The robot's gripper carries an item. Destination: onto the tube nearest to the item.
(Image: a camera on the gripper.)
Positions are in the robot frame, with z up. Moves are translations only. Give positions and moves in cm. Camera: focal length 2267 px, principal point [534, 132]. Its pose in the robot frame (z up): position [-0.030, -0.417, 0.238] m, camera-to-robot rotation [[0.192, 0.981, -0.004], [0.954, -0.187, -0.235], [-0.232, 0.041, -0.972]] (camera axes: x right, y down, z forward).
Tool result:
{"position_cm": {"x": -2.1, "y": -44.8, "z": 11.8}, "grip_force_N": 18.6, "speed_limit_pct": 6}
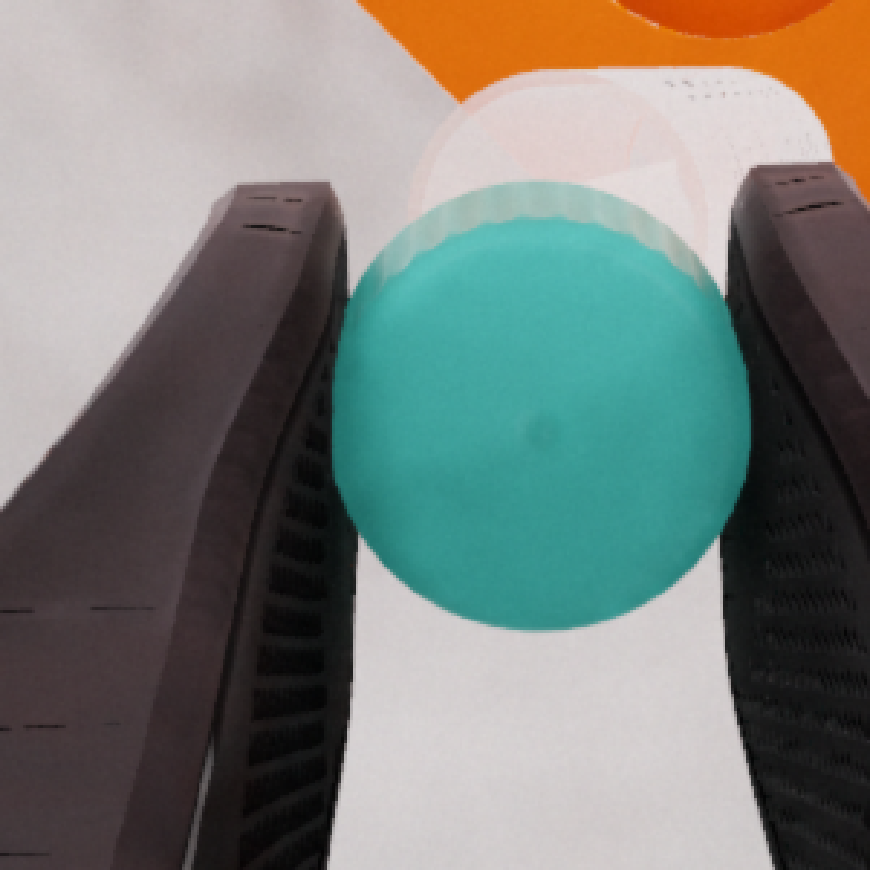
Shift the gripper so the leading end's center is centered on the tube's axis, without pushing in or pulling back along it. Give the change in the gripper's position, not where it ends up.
{"x": -0.8, "y": 0.1, "z": 0.0}
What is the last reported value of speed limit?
6%
